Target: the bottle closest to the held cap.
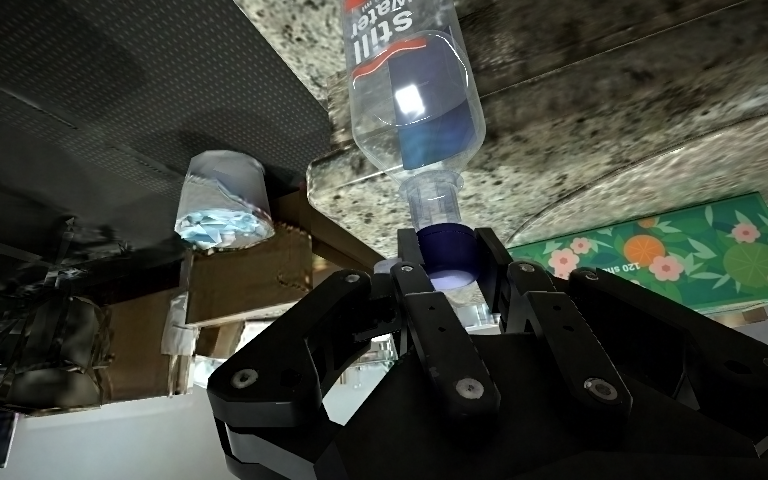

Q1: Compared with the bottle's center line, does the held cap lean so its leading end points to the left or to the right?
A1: right
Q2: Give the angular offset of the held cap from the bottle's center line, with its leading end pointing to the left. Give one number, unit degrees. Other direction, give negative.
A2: -4
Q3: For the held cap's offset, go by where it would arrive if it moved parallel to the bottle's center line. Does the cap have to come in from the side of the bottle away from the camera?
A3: No
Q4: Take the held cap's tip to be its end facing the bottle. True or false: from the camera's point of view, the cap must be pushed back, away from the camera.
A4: True
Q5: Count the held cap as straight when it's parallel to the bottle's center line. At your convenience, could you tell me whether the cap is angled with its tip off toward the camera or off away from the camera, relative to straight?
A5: Away
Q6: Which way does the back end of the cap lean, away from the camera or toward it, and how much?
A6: Toward the camera, 7 degrees.
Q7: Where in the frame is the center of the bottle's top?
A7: (437, 223)
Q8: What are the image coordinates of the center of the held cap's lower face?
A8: (443, 238)
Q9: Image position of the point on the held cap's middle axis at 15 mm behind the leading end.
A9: (446, 268)
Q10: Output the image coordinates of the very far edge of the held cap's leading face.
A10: (445, 252)
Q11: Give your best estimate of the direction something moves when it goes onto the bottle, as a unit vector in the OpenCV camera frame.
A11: [-0.11, -0.92, 0.38]
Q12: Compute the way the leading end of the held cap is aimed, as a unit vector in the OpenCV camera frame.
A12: [-0.01, -0.88, 0.48]
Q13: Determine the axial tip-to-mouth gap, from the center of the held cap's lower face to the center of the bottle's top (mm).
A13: 9.4
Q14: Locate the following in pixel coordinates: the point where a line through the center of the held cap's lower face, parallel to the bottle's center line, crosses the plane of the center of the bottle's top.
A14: (440, 220)
